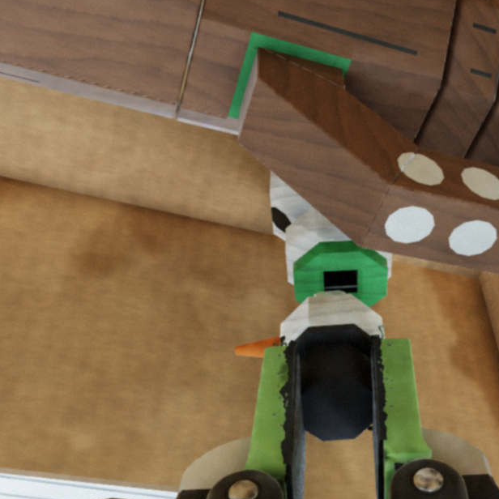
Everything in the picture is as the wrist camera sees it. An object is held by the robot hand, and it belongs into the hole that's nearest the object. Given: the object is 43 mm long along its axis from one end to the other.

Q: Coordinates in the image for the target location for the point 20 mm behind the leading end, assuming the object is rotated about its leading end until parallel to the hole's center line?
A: (333, 361)

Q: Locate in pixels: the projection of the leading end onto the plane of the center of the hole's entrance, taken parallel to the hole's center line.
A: (329, 284)

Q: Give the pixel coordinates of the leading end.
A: (330, 299)

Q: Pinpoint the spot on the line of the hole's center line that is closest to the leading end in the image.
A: (342, 300)

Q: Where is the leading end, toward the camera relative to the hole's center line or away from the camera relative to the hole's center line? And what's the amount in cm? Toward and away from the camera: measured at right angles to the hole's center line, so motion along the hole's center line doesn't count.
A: 0.07 cm toward

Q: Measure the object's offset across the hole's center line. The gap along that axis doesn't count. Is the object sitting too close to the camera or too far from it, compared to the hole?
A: Too close

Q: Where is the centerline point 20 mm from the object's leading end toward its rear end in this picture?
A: (332, 344)

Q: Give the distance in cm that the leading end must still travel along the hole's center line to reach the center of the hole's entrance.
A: 0.54 cm

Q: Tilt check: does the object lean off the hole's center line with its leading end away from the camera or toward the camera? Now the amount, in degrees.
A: 16 deg away

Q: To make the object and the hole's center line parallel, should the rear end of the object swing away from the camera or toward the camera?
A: Away

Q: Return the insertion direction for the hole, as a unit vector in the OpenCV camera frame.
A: [-0.07, -0.66, 0.74]

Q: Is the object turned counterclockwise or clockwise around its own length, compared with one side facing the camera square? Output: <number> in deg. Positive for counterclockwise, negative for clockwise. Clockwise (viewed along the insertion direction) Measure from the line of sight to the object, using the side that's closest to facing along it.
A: 0

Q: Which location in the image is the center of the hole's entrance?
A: (341, 285)

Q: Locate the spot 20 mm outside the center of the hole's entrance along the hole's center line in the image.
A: (345, 344)

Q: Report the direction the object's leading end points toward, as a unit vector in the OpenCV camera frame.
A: [-0.07, -0.44, 0.90]

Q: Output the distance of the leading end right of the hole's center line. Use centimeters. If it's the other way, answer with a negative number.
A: -0.31

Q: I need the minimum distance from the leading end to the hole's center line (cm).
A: 0.32
